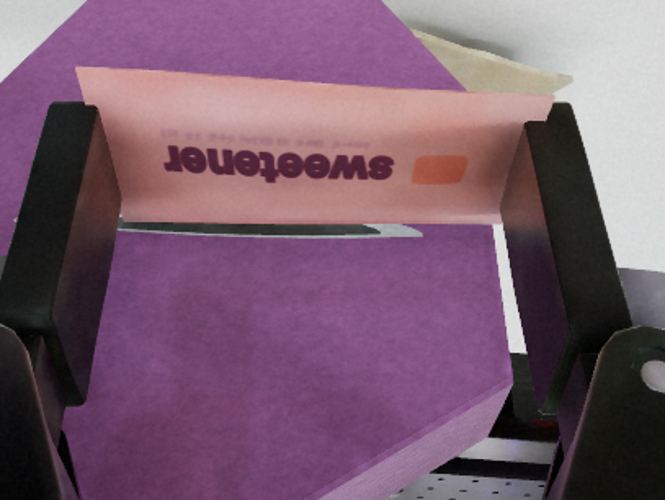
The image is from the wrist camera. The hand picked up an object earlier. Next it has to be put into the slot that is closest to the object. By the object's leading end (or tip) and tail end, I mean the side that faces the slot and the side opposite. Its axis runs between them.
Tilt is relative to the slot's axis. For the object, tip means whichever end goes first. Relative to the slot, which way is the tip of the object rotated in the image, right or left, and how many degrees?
Left, 1.5 degrees
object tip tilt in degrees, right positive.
-1.5
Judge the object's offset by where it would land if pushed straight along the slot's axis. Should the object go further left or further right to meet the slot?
left
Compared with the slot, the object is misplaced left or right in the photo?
Right
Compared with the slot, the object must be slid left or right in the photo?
Left
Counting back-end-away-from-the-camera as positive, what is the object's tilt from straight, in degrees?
4.6 degrees
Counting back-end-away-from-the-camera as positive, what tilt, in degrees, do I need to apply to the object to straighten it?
-4.6 degrees
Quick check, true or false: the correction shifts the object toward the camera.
False
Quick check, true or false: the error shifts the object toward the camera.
True
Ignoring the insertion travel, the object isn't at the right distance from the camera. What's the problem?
It's too close to the camera.
